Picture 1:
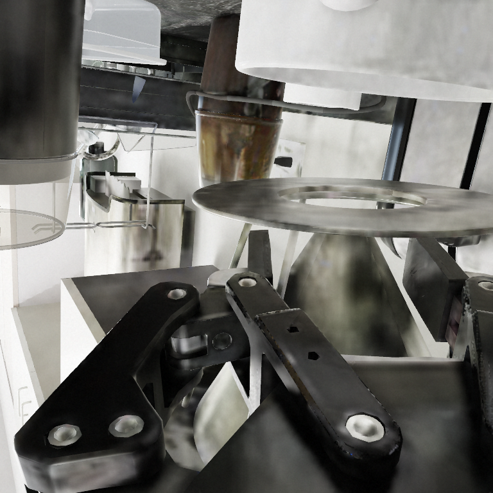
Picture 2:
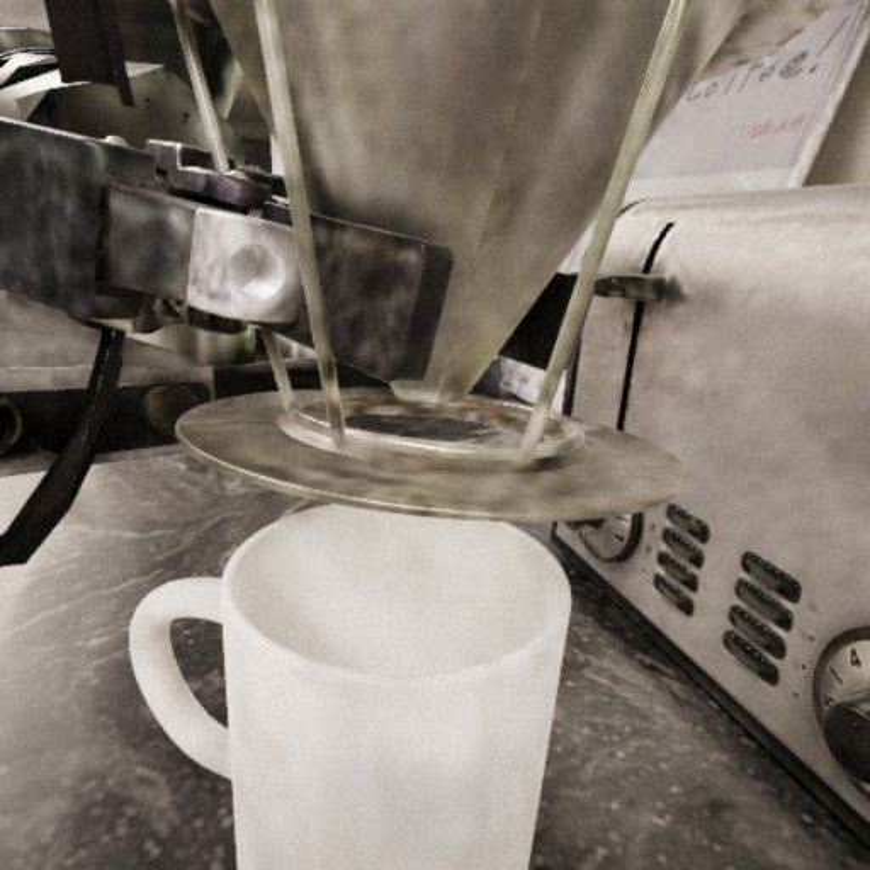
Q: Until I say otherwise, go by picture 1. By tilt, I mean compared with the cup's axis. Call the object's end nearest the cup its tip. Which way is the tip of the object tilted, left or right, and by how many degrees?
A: Left, 6 degrees
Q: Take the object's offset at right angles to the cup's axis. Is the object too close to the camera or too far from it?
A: Too far
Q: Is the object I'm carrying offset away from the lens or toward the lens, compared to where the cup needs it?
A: It's offset away from the lens.
